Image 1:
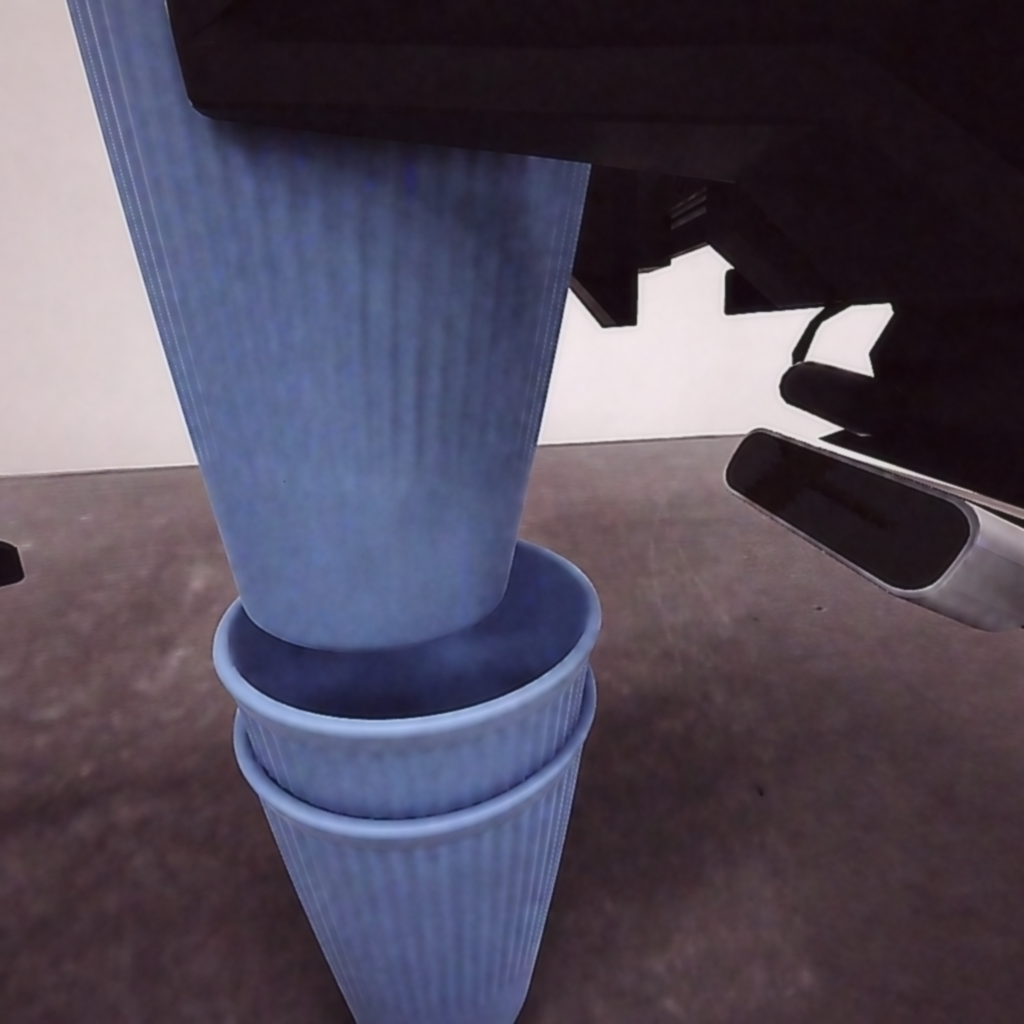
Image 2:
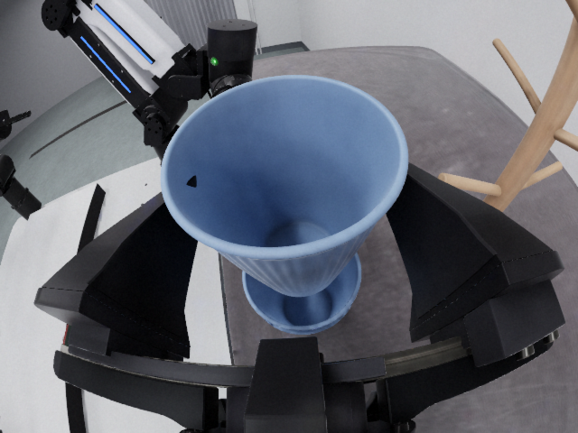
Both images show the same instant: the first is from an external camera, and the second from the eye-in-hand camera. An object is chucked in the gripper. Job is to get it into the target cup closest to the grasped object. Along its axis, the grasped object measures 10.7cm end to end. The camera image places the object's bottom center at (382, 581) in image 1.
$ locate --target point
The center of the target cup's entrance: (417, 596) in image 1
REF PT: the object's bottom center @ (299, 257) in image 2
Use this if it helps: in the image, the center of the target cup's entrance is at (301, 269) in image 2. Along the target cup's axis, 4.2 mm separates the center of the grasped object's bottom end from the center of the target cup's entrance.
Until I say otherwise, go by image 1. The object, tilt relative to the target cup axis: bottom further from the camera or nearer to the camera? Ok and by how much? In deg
0°
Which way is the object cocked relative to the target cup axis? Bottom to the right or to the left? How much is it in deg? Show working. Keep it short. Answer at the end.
Bottom at (382, 581)
50 mm back along its center line: (375, 347)
If it were straight, that would be at (359, 347)
The difference has a component of 15.5 px to the right
At about 5.41 px/mm, that's 15.5 / 5.41 = 2.9 mm
Its back end leans asin(2.9 / 50) = 3° that way, so its bottom points to the left
Final answer: Left, 3°
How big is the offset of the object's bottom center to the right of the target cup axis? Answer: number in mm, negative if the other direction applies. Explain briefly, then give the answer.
Bottom at (382, 581), target cup at (417, 596)
Gap along the axis ≈ 4.2 mm
Pushed straight in, it lands at (383, 598)
Its miss has a component of 34.3 px to the left
Scale that way ≈ 4.51 px/mm
Offset = 34.3 / 4.51 = 7.6 mm
Final answer: -7.6
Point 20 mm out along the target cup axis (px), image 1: (412, 514)
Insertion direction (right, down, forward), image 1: [0.00, 0.94, 0.35]
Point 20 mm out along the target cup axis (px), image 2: (298, 257)
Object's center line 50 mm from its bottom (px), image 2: (293, 221)
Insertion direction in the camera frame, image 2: [0.11, 0.55, 0.83]
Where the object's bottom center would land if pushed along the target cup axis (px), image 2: (299, 259)
